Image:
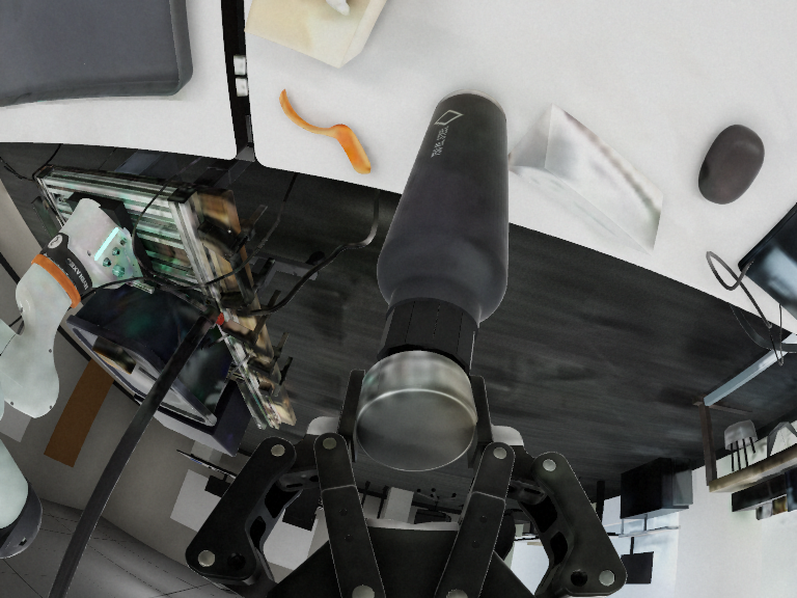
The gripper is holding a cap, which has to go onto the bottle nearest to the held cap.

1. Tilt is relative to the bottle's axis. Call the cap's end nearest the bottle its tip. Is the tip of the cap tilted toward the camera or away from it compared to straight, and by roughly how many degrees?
Away from the camera, 28°
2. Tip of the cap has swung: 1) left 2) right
1
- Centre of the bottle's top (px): (423,368)
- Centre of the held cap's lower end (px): (415,397)
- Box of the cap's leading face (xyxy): [359, 350, 471, 436]
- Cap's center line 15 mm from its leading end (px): (416,419)
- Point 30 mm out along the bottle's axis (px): (409,428)
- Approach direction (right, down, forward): [0.22, -0.77, 0.60]
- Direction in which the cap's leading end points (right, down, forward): [0.02, -0.41, 0.91]
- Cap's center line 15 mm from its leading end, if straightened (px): (408,428)
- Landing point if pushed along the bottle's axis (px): (421,370)
